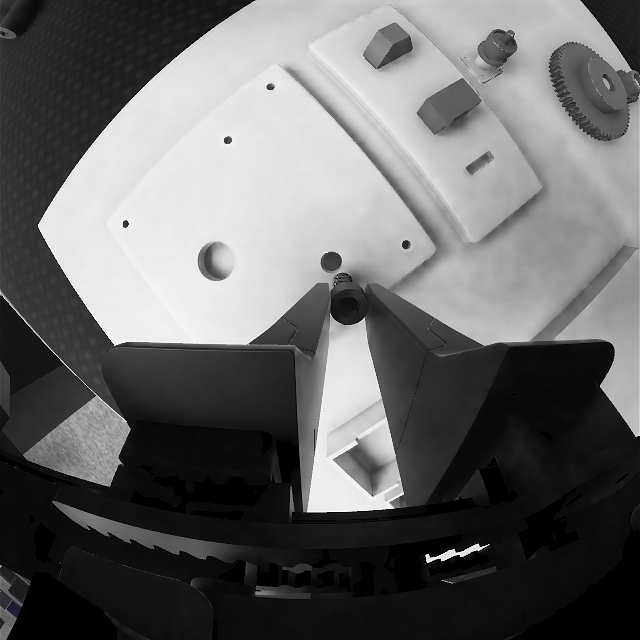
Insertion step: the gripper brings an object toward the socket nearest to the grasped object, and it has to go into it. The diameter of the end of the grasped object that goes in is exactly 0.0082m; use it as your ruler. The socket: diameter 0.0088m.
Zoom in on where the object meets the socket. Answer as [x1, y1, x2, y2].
[300, 220, 410, 330]
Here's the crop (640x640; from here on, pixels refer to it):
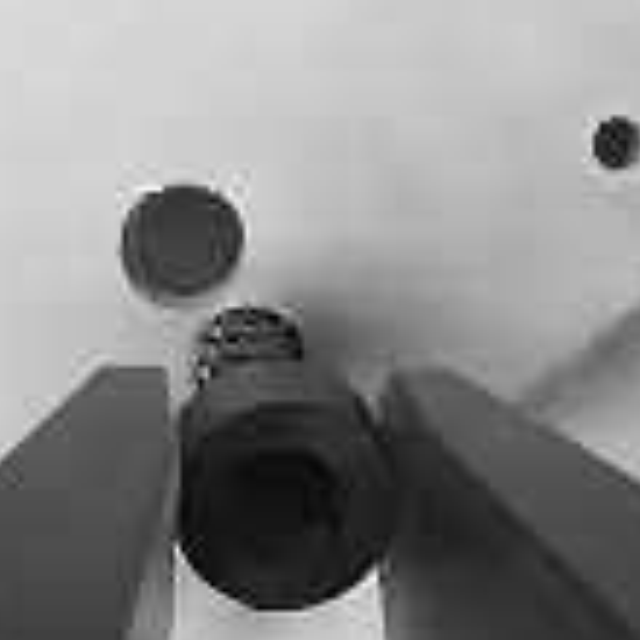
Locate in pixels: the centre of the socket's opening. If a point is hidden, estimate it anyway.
[184, 246]
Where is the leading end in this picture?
[246, 360]
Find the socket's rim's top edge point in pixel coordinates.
[185, 182]
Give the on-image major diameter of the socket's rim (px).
127 px
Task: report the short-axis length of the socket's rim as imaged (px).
125 px
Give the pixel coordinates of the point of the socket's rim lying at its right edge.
[248, 247]
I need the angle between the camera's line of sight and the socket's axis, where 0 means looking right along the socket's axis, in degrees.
4°
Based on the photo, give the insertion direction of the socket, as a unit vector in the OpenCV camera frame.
[0.03, -0.25, 0.97]
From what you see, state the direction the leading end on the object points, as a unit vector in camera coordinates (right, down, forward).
[-0.02, -0.41, 0.91]
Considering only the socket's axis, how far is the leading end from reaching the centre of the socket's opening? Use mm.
Can't tell exactly when looking along the axis: about 0 to 7 mm. A look from the side would help.
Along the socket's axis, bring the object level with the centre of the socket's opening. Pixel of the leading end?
[245, 357]
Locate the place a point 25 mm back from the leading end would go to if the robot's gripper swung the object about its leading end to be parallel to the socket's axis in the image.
[264, 418]
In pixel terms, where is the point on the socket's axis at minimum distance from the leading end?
[184, 248]
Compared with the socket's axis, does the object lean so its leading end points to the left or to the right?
Left
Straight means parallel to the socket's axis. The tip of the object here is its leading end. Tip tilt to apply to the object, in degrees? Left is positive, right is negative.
-3°
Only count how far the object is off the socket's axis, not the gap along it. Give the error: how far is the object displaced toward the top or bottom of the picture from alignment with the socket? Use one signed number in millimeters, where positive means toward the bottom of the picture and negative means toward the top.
+7.8 mm
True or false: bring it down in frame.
False
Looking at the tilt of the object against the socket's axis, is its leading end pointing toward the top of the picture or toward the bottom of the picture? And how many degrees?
Up, 10°
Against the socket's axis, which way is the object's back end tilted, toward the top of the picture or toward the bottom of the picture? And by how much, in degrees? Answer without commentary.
Down, 10°
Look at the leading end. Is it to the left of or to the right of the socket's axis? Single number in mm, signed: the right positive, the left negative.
4.3
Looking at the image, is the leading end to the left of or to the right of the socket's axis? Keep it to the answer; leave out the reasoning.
Right
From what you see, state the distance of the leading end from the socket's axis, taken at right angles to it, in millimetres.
8.9 mm
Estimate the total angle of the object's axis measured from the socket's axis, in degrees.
10°
